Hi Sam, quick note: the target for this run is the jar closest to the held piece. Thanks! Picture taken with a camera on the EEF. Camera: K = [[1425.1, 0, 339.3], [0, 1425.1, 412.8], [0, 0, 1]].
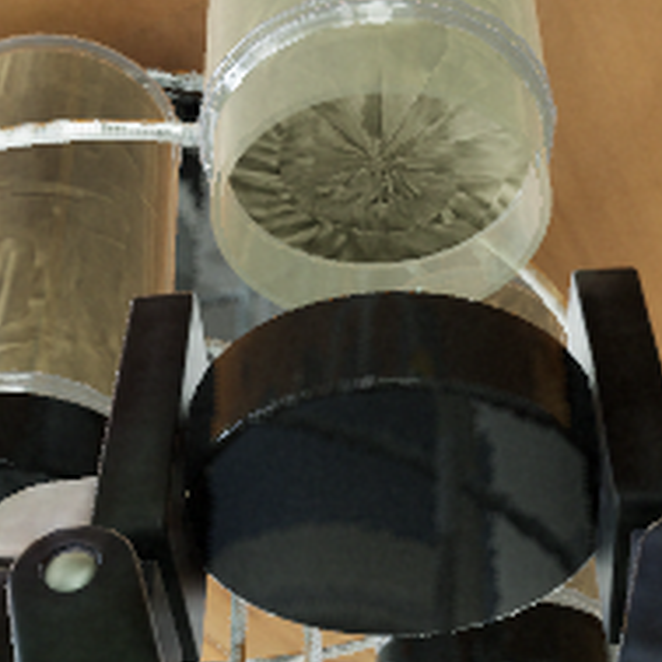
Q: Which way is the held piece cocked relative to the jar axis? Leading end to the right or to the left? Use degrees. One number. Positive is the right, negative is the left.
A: 1

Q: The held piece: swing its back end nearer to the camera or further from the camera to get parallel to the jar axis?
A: Further

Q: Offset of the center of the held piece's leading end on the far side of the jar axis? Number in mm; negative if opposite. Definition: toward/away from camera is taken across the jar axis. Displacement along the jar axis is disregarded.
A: 6

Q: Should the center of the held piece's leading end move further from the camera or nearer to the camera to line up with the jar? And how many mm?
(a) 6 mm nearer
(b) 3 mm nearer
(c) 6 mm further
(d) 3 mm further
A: a

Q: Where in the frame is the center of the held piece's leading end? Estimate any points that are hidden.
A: x=392, y=435

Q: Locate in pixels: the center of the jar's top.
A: x=381, y=216

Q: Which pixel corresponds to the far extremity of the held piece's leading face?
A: x=398, y=552

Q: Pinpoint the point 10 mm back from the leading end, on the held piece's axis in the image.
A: x=394, y=508

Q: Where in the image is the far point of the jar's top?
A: x=386, y=327

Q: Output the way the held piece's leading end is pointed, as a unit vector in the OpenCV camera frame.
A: [0.00, -0.76, 0.65]

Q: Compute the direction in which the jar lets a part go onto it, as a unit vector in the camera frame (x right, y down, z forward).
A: [-0.02, -0.80, 0.60]

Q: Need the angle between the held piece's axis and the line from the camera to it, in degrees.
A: 51 degrees

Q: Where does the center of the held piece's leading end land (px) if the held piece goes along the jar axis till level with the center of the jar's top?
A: x=383, y=250

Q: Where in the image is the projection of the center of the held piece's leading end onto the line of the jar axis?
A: x=390, y=403

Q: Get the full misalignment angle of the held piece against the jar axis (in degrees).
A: 4 degrees
